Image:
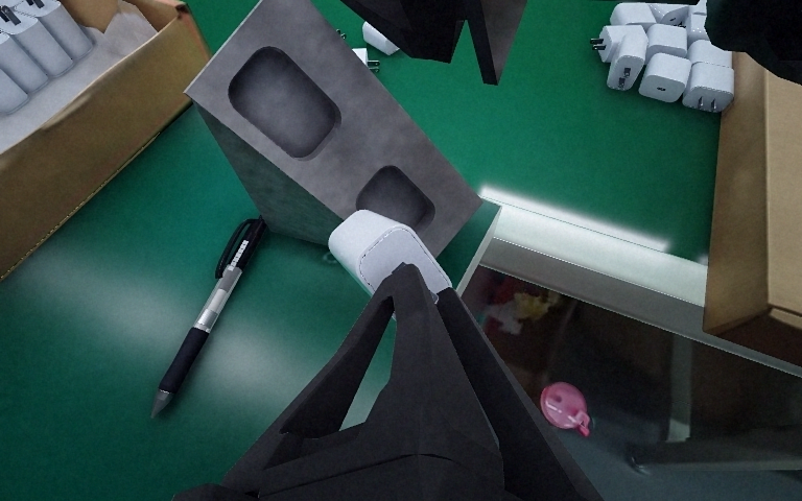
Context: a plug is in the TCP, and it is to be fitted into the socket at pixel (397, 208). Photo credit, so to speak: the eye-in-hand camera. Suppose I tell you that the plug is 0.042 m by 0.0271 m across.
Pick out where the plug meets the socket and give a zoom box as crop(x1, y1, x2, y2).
crop(110, 120, 440, 450)
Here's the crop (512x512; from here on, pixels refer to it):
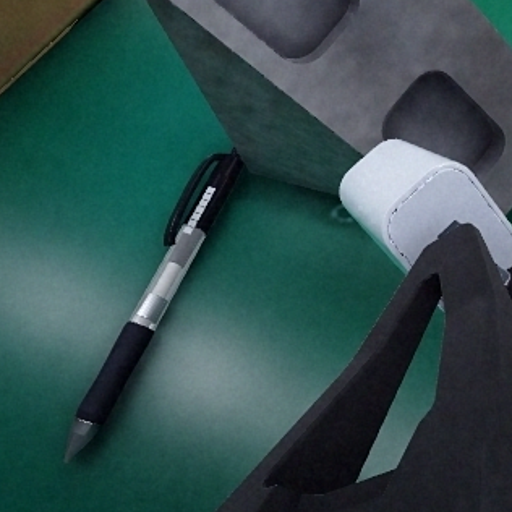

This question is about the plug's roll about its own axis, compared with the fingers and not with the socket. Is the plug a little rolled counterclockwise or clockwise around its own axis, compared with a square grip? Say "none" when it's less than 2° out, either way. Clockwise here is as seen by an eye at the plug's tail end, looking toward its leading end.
Clockwise

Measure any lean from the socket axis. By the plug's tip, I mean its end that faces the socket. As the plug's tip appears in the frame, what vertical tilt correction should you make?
Tip tilted up

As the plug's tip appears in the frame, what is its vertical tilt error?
Tip tilted down

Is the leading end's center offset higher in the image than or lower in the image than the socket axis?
Lower

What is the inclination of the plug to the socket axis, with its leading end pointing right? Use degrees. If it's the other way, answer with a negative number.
1

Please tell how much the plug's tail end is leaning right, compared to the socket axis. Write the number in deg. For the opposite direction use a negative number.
-1

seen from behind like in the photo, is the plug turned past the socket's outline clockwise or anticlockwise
clockwise

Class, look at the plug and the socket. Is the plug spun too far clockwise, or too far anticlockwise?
clockwise
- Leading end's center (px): (404, 208)
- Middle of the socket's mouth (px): (446, 137)
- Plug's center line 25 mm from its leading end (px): (435, 229)
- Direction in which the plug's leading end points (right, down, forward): [-0.40, -0.22, 0.89]
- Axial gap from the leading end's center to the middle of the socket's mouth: 31 mm
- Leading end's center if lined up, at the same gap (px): (486, 164)
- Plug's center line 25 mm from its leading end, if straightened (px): (437, 242)
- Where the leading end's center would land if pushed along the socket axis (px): (373, 174)
